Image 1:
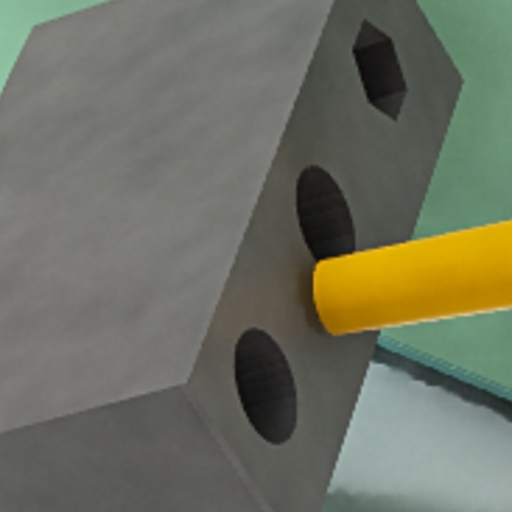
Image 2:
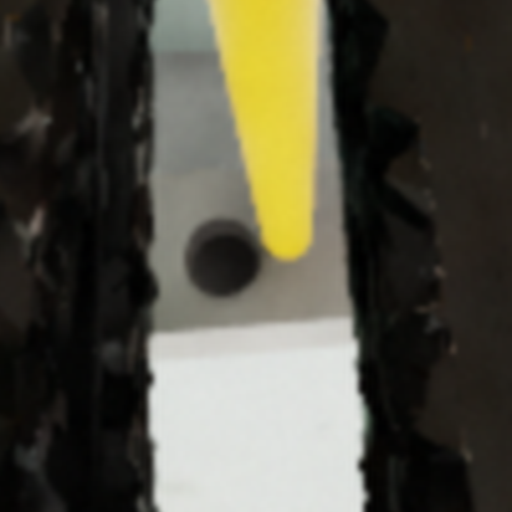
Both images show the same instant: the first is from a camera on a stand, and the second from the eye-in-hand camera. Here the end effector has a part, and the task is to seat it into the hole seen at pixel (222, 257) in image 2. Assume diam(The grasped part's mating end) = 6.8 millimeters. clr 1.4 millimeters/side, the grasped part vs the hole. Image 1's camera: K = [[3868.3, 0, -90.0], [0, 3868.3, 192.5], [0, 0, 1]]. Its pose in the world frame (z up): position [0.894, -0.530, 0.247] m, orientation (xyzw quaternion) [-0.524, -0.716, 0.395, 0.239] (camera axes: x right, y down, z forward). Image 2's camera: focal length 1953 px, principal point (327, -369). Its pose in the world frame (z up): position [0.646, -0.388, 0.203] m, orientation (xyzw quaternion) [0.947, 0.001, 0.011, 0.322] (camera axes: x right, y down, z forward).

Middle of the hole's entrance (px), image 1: (325, 220)
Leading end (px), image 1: (329, 297)
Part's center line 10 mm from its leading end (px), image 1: (441, 277)
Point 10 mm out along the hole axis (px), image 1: (430, 190)
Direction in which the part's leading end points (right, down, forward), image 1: [-0.86, 0.18, 0.48]
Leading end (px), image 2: (287, 233)
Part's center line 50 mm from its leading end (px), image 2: (275, 108)
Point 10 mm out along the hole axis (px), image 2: (219, 246)
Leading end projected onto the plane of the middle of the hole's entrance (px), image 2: (287, 234)
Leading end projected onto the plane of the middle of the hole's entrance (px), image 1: (315, 301)
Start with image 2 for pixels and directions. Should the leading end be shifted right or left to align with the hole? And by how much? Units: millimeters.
Left, 8.1 mm
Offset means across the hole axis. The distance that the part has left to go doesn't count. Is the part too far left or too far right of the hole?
right
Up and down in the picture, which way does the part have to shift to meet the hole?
Down
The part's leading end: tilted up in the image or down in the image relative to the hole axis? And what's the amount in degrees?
Down, 6 deg
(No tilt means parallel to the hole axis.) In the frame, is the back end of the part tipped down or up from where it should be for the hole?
up
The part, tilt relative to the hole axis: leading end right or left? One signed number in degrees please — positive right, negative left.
1
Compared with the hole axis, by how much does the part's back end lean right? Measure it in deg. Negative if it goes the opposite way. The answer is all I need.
-1
